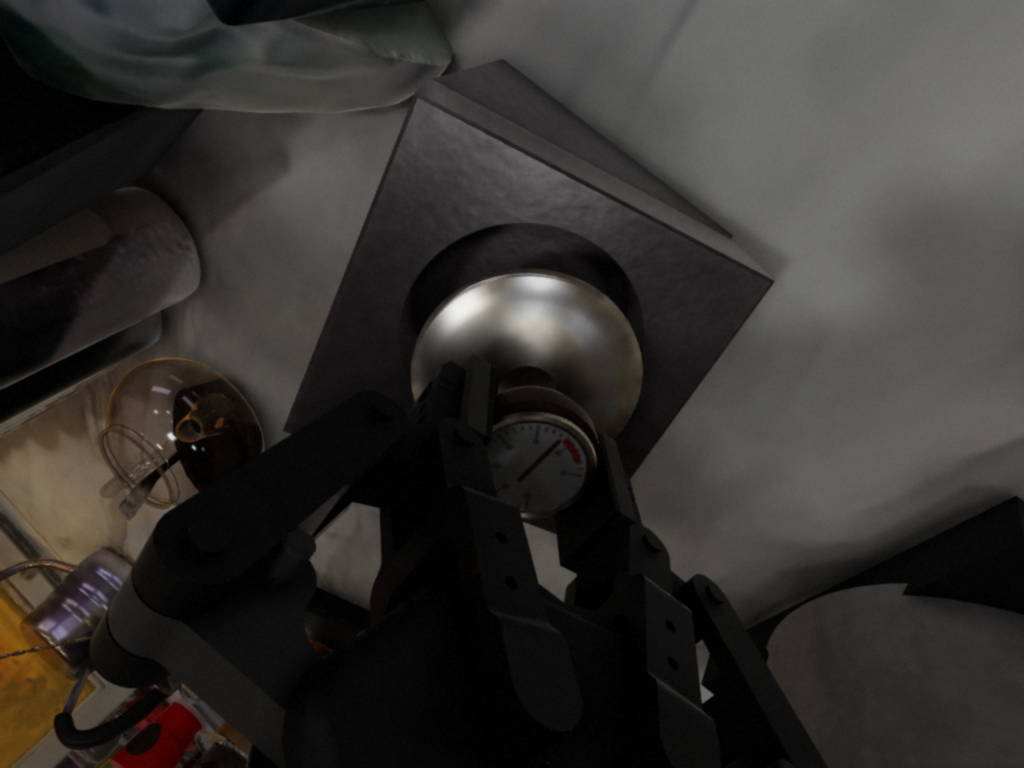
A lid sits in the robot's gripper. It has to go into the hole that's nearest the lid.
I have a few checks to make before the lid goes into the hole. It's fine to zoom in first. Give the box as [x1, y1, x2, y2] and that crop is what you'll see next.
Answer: [160, 60, 710, 610]
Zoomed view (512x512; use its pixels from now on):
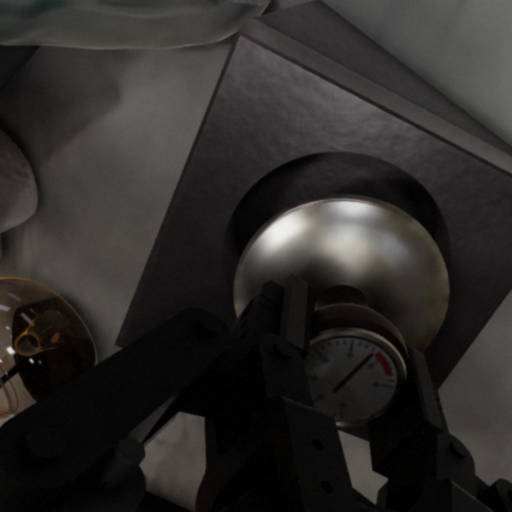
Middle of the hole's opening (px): [336, 264]
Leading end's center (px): [341, 296]
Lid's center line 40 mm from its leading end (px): [344, 364]
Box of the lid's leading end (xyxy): [235, 194, 447, 381]
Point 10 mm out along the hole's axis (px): [337, 278]
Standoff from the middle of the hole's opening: 2.8 mm
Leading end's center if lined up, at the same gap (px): [337, 268]
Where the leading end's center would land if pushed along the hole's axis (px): [340, 292]

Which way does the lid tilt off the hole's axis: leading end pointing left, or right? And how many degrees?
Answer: 0°

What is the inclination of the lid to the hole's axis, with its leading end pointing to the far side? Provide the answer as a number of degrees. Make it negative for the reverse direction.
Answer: 0

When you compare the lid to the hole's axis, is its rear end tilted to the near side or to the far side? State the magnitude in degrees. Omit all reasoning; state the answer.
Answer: 0°

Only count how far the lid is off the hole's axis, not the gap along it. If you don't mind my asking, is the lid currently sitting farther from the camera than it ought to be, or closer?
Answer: farther
